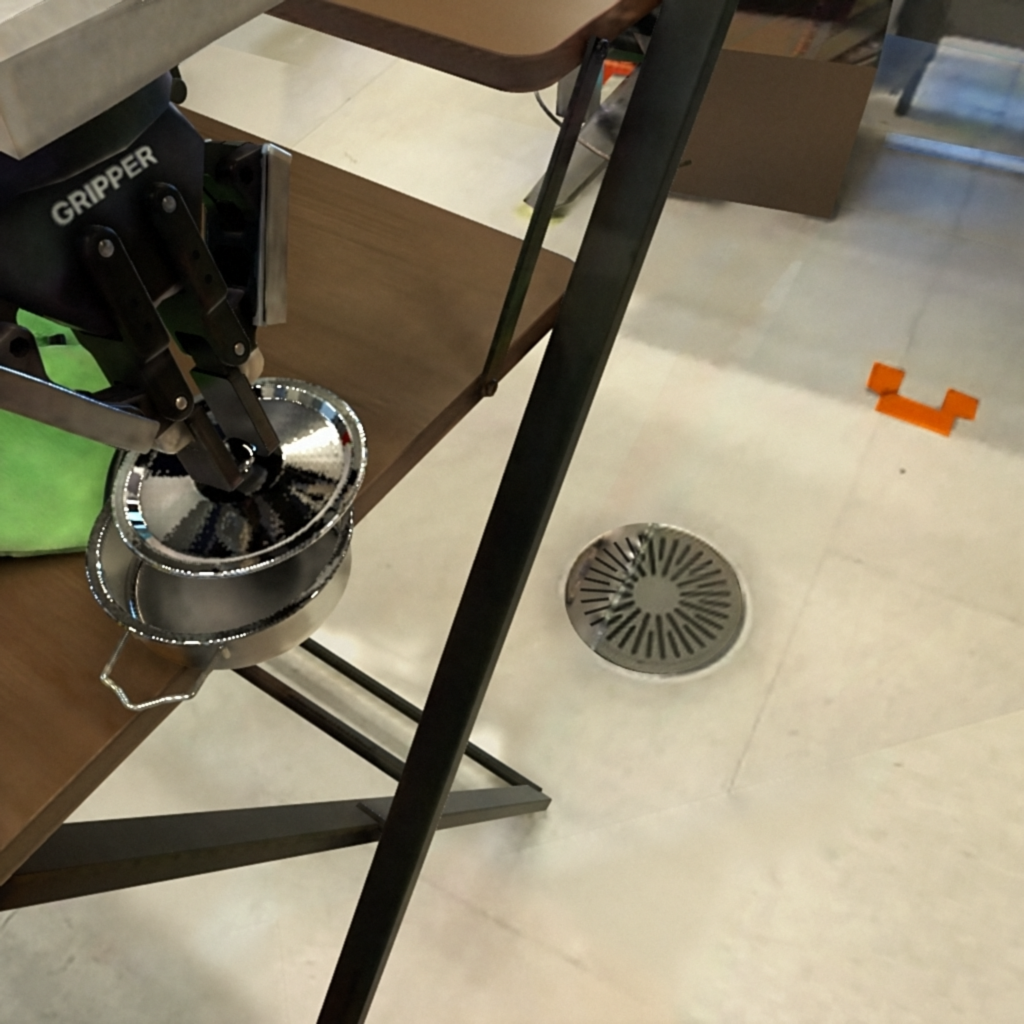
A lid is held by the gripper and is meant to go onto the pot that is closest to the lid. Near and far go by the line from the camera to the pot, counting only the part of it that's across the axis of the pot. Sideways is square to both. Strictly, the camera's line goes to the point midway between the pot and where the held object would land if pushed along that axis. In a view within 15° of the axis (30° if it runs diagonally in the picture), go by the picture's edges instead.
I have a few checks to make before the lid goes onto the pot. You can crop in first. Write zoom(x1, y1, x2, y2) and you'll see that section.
zoom(0, 220, 550, 770)
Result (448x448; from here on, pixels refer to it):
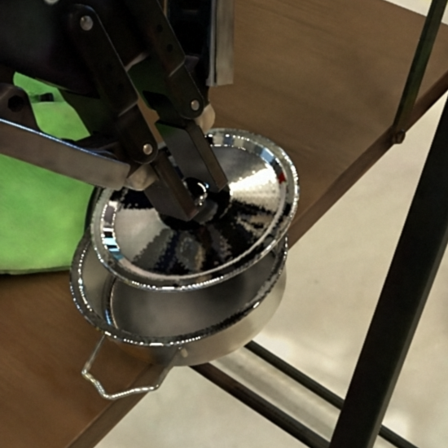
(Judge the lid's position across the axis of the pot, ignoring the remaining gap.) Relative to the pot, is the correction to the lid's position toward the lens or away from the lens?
Toward the lens
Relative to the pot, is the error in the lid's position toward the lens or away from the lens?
Away from the lens
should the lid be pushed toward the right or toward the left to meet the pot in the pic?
toward the left
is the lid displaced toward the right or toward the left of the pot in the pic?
toward the right
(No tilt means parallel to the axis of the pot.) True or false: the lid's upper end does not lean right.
true
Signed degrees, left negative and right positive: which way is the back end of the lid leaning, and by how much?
-4.3°
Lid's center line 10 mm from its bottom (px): [190, 193]
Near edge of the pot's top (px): [212, 334]
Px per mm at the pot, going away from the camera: 1.6
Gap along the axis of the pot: 5 mm
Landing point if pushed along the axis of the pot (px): [199, 214]
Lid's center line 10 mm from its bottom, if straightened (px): [191, 192]
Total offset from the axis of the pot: 23 mm
